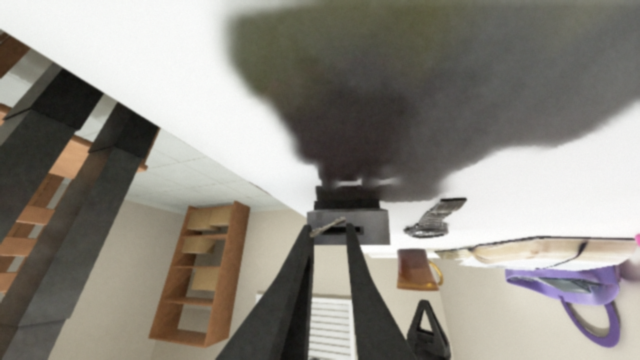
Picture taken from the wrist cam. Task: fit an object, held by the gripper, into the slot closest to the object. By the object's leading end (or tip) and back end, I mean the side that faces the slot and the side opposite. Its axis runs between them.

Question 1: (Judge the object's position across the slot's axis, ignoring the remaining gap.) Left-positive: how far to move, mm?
-7.0 mm
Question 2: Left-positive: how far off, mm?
7.0 mm
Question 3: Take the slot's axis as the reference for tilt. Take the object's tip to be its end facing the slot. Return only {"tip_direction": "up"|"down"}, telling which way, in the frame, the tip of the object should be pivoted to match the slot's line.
{"tip_direction": "up"}
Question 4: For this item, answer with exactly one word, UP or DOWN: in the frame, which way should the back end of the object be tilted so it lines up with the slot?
DOWN
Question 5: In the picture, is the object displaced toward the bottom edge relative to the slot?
No
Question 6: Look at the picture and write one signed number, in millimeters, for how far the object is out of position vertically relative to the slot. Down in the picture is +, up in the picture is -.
-3.0 mm
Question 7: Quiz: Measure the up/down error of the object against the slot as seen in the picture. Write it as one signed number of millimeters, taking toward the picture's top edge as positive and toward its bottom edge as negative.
+3.0 mm
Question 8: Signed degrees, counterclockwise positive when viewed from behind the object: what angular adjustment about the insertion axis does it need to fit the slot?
-23
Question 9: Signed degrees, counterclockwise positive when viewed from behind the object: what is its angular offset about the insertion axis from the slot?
+23
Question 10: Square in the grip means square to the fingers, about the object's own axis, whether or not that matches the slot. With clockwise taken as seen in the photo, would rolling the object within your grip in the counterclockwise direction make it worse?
Yes
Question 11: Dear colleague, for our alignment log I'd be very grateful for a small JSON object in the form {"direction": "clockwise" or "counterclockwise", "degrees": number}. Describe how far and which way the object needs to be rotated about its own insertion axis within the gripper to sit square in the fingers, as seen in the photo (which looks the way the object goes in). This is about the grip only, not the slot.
{"direction": "clockwise", "degrees": 23}
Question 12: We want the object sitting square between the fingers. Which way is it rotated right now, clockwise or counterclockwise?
Right now it's rotated counterclockwise, by 23°.
